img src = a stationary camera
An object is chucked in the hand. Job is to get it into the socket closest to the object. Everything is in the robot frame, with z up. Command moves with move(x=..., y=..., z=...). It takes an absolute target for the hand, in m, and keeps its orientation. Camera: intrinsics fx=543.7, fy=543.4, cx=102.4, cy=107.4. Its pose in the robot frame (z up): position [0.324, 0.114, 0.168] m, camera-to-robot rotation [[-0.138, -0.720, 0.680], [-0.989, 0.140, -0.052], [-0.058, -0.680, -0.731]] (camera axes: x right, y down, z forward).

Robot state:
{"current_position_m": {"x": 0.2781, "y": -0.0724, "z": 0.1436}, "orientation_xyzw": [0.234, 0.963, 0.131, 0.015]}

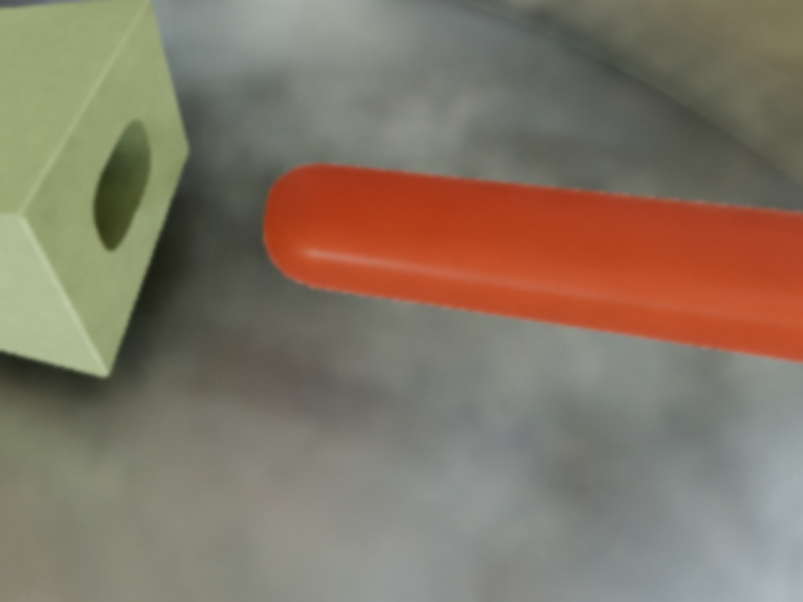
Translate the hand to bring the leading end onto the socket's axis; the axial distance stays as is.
move(x=0.2809, y=-0.0737, z=0.1440)
